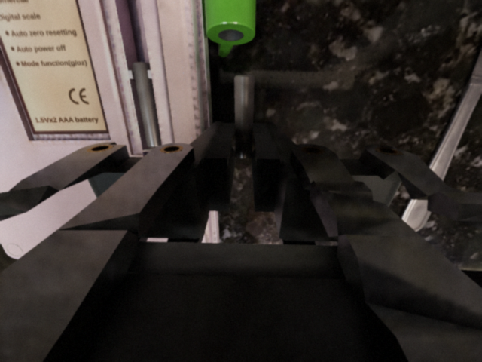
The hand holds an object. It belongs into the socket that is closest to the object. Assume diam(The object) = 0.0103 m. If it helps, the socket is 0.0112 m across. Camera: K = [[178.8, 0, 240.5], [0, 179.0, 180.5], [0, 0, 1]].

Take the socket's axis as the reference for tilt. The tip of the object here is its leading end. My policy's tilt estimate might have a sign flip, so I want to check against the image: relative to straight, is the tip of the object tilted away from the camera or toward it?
The tip is tilted toward the camera.
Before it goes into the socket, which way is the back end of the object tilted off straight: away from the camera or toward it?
The back end is tilted 7° away from the camera.
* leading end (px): x=244, y=75
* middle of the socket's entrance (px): x=231, y=35
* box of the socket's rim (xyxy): [219, 30, 242, 40]
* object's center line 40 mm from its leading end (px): x=243, y=151
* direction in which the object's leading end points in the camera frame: [0.00, -0.90, -0.43]
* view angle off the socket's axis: 69°
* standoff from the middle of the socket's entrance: 17.7 mm
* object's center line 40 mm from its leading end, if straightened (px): x=244, y=153
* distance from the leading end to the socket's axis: 6.8 mm
